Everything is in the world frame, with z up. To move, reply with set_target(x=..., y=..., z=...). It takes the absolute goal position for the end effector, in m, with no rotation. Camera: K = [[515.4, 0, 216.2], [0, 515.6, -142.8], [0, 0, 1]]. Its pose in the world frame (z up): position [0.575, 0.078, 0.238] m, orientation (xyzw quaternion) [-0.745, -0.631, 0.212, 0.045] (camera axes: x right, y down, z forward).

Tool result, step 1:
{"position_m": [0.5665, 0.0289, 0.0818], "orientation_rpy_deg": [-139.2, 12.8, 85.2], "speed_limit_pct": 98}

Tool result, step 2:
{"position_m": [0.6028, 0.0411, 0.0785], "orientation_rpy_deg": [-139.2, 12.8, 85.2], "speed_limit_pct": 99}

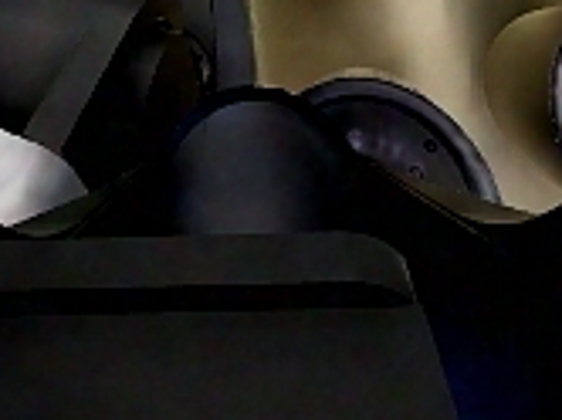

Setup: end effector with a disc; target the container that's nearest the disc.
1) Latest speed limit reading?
99%
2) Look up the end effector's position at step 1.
[0.5665, 0.0289, 0.0818]
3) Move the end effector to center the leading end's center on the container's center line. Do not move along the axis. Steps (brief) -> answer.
Now at [0.6028, 0.0411, 0.0785]
Move by [0.0086, 0.0301, 0.0000]
x: 0.6028 + 0.0086 = 0.6114
y: 0.0411 + 0.0301 = 0.0712
z: 0.0785 + 0.0000 = 0.0785
Final answer: set_target(x=0.6114, y=0.0712, z=0.0785)
